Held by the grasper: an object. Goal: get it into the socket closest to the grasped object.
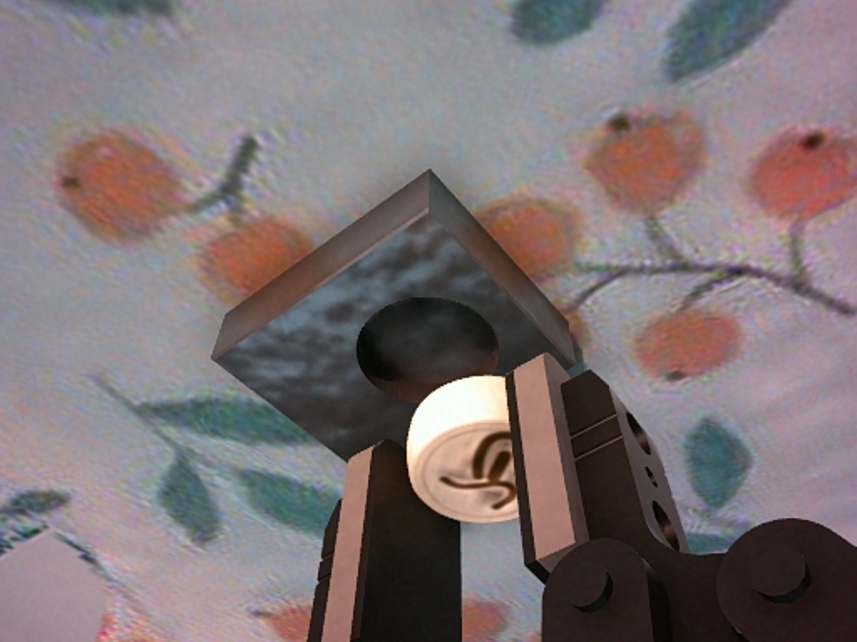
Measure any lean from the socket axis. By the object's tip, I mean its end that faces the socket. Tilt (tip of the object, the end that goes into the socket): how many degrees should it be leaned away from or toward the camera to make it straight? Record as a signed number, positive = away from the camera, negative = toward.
-2.4°
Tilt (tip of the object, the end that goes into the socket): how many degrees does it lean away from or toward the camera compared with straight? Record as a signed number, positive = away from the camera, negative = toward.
2.4°
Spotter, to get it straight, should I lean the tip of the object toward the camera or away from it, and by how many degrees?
Toward the camera, 2.4°
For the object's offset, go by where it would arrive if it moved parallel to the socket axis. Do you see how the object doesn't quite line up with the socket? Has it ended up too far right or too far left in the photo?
It's ended up too far right.
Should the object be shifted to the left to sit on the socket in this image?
Yes
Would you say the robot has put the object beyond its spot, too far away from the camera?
No
